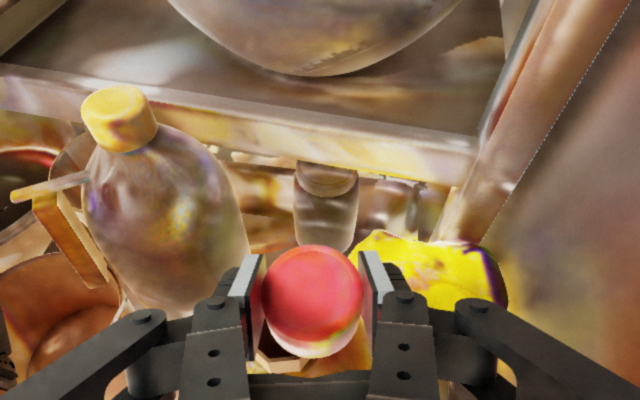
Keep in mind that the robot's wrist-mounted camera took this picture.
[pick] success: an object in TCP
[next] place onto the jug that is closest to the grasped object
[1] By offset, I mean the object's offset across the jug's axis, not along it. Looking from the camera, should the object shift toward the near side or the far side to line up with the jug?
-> Near side
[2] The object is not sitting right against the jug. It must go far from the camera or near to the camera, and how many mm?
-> Near to the camera, by 1 mm.
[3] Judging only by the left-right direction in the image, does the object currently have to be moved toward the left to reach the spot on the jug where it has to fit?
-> Yes
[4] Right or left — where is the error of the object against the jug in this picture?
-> Right
